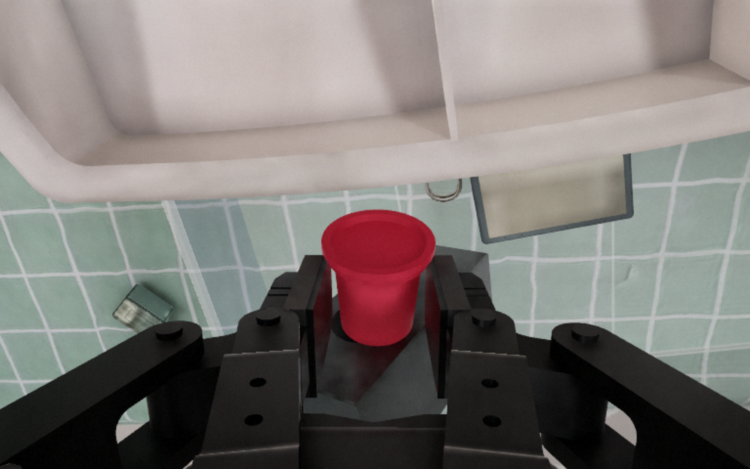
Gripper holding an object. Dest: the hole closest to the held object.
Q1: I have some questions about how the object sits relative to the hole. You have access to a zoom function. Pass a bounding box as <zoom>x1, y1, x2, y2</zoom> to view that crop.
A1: <zoom>290, 220, 500, 430</zoom>
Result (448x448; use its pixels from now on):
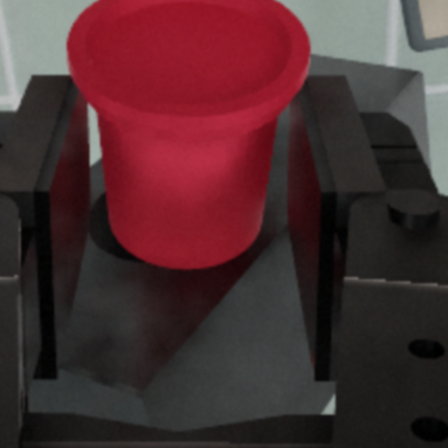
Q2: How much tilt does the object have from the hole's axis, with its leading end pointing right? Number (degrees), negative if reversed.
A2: -8.7
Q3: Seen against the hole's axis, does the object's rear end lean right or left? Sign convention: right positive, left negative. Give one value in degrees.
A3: 8.7
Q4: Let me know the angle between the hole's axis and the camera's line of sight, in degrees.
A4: 55.8°
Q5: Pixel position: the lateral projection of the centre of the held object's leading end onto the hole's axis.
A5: (168, 198)
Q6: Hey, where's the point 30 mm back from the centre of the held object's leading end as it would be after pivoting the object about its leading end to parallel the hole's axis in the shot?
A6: (147, 30)
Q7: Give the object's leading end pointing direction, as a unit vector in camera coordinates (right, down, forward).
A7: [-0.01, 0.83, 0.56]
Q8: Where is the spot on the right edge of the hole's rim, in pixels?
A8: (252, 193)
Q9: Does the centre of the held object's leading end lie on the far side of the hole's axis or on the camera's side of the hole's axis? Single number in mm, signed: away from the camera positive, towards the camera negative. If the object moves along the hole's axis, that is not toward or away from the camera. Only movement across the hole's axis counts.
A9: -7.2
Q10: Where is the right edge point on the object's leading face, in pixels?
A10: (256, 218)
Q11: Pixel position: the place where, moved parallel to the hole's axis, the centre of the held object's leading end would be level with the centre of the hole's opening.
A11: (187, 236)
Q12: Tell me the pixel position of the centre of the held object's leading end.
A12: (185, 224)
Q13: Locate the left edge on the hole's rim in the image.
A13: (87, 226)
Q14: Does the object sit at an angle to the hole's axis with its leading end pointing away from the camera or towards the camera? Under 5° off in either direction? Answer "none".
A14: away
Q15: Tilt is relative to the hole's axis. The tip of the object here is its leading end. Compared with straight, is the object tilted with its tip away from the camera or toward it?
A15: It's tilted with its tip away from the camera.
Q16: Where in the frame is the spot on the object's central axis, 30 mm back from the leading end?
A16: (188, 43)
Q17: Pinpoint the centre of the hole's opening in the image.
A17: (170, 209)
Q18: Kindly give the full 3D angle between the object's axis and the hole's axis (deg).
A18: 12.4°
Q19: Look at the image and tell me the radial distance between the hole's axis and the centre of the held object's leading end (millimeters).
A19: 7.4 mm
